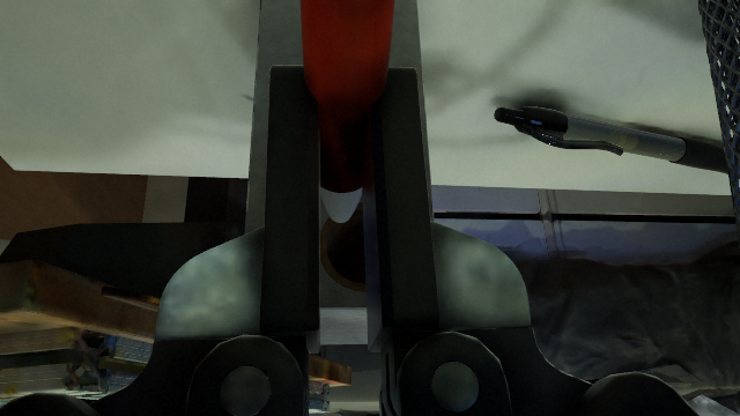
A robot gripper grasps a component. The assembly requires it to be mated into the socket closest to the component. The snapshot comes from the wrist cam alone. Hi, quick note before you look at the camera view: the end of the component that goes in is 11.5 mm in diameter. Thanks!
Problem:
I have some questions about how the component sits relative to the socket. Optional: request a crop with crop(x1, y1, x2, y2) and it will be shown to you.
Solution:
crop(160, 70, 450, 360)
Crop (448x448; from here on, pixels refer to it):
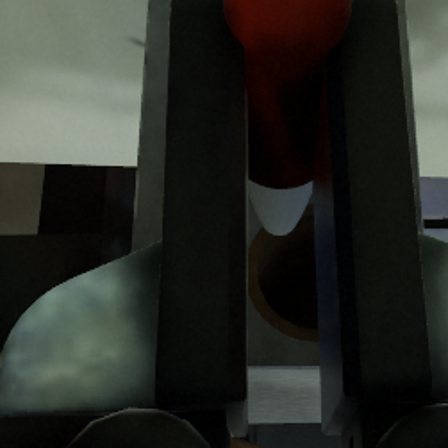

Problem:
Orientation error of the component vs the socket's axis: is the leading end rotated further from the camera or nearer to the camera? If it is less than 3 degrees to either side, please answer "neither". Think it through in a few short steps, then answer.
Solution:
If it were straight, the component would be seen about 22° from end-on
It's seen about 31° from end-on
Its tail end leans 31 - 22 = 9° further from the camera, so its leading end points nearer to the camera
Answer: nearer

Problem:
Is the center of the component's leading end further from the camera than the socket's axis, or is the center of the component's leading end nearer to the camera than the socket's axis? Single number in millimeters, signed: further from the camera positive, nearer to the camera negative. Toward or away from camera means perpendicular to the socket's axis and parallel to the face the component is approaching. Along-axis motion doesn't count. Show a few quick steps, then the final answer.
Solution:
Leading end at [279, 222], socket at [317, 270]
Gap along the axis ≈ 12.9 mm
Pushed straight in, it lands at [277, 256]
Its miss has a component of 9.8 px further from the camera
Scale that way ≈ 6.69 px/mm
Offset = 9.8 / 6.69 = 1.5 mm
Answer: 1.5

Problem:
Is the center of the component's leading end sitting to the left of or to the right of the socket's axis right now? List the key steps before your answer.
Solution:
Leading end at [279, 222], socket at [317, 270]
Gap along the axis ≈ 12.9 mm
Pushed straight in, it lands at [277, 256]
Its miss has a component of 40.8 px to the left
Scale that way ≈ 7.06 px/mm
Offset = 40.8 / 7.06 = 5.8 mm
Answer: left

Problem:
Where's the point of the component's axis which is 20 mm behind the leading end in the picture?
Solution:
[281, 126]

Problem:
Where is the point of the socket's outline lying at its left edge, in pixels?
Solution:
[257, 264]

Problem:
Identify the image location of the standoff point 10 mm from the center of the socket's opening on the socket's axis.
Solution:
[321, 245]

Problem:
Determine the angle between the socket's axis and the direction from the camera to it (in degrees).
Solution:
19

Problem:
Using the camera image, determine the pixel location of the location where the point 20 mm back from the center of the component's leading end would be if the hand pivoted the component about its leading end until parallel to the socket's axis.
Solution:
[281, 151]
